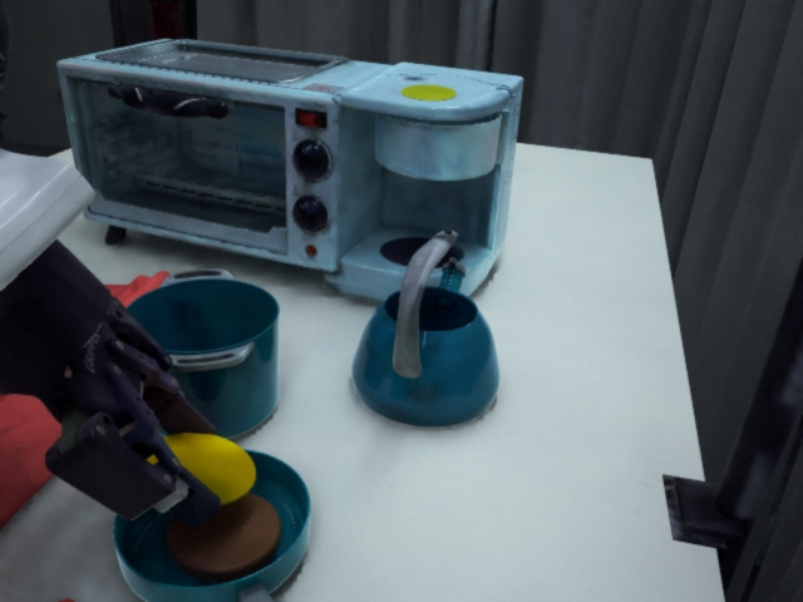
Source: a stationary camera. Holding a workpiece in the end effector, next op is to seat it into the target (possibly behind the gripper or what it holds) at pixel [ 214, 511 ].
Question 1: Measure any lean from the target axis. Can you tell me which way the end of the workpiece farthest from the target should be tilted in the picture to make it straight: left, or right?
Left

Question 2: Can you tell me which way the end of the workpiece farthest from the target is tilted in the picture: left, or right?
Right

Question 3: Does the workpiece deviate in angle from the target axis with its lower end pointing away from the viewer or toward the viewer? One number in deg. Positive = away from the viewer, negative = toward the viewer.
0

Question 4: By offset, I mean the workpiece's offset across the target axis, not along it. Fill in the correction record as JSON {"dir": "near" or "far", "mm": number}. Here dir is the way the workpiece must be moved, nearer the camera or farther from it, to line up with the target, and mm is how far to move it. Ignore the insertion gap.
{"dir": "near", "mm": 18.1}

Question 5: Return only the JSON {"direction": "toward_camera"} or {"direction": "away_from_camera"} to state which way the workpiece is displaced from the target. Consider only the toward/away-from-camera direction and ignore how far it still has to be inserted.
{"direction": "away_from_camera"}
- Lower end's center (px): (200, 469)
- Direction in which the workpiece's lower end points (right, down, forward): [-0.29, 0.88, 0.38]
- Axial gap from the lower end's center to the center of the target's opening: 1.84 cm
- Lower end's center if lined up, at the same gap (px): (212, 487)
